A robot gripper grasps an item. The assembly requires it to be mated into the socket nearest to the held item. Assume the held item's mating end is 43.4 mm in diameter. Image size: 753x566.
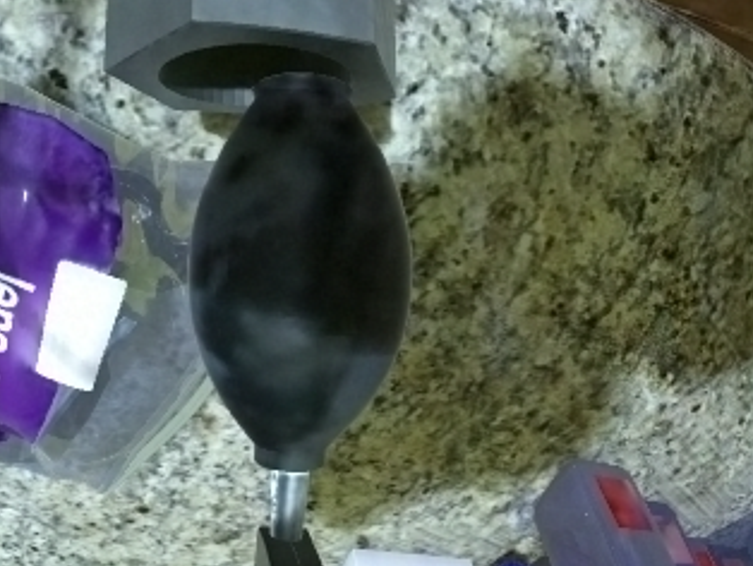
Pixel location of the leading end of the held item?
(302, 88)
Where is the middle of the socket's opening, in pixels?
(256, 79)
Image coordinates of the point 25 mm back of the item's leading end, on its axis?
(303, 182)
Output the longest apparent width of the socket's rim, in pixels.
195
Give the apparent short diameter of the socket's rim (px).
63
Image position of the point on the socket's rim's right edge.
(353, 85)
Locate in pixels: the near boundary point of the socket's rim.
(252, 43)
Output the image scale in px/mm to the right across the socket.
4.1
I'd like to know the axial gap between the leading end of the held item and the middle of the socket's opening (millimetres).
2.8
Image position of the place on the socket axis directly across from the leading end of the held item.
(256, 89)
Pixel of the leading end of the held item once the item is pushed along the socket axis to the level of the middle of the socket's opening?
(302, 78)
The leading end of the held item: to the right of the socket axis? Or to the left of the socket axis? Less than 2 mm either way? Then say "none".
right
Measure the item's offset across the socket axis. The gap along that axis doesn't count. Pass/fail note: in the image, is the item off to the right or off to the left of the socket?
Off to the right
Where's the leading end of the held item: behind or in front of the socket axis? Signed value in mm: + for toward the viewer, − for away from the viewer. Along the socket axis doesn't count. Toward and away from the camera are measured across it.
2.6
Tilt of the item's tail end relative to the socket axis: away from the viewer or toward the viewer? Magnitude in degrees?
1° toward
